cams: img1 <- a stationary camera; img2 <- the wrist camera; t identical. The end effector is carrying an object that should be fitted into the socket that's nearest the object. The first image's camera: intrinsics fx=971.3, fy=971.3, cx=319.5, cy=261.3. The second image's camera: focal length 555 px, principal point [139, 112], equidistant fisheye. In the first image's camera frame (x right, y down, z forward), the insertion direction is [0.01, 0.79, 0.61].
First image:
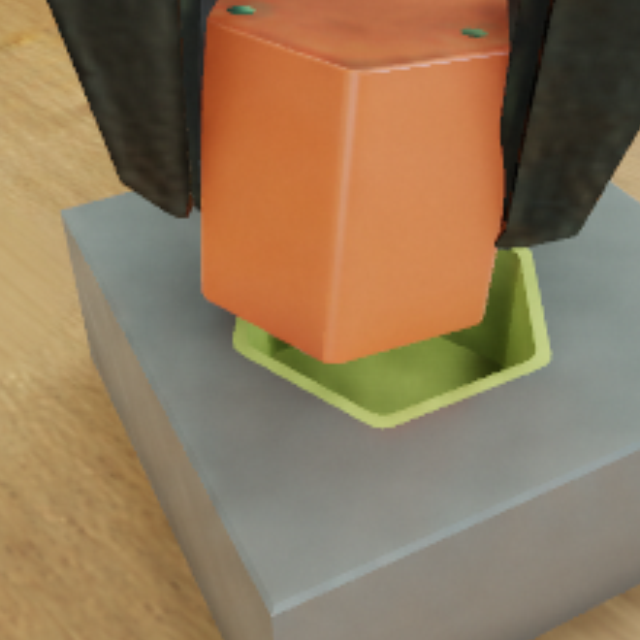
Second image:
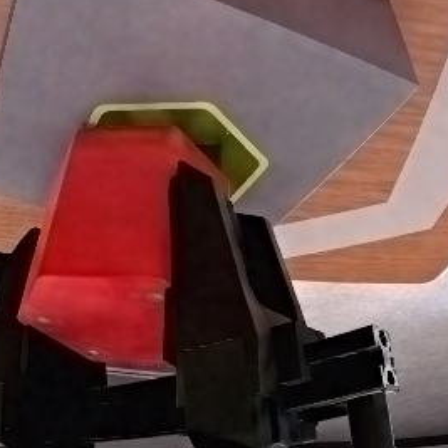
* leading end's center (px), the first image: [342, 267]
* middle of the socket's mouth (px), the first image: [387, 298]
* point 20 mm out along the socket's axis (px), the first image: [391, 181]
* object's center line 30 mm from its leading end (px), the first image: [359, 70]
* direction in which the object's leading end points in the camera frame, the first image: [-0.06, 0.83, 0.55]
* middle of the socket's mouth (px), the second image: [166, 166]
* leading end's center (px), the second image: [139, 184]
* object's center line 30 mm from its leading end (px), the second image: [124, 290]
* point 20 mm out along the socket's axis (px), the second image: [159, 237]
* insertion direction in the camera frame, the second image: [0.11, -0.73, 0.67]
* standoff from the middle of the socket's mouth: 4.1 mm
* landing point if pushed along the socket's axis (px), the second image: [141, 171]
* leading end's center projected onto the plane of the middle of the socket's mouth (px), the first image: [342, 289]
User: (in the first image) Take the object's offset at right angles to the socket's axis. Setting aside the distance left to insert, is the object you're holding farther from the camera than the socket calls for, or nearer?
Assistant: Farther
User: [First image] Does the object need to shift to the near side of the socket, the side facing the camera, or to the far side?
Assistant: near
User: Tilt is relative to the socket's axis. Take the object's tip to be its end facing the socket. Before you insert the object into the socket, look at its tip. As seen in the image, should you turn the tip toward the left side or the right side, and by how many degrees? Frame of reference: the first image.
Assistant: The right side, 4 degrees
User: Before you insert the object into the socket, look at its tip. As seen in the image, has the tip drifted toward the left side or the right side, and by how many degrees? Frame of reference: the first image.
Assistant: The left side, 4 degrees
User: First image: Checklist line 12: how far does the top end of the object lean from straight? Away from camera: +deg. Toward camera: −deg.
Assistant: 4°
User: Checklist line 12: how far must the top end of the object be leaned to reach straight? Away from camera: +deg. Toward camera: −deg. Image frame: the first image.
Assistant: -4°
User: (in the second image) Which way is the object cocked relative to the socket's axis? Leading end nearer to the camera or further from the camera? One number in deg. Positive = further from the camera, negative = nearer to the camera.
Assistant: 6
